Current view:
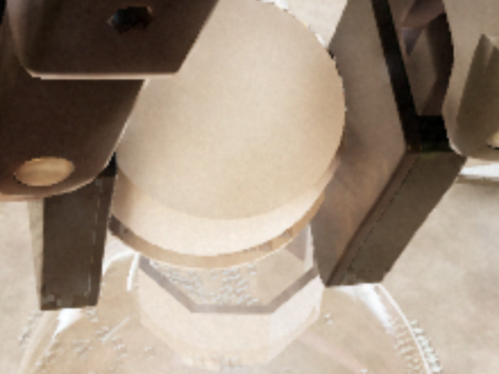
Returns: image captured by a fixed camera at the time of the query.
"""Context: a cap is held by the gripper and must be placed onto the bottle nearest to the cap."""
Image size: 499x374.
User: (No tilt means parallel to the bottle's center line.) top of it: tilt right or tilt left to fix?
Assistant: left
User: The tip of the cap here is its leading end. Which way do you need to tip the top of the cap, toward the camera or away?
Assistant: away
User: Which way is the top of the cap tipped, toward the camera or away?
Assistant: toward
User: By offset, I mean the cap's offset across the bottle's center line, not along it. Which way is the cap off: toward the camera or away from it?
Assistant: Toward the camera, 1.2 mm.
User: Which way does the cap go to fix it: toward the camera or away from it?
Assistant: Away from the camera, 1.2 mm.
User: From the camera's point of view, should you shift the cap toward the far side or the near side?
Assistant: The far side
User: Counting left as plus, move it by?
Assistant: -3.7 mm
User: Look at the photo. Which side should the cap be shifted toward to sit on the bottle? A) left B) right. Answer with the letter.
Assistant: B
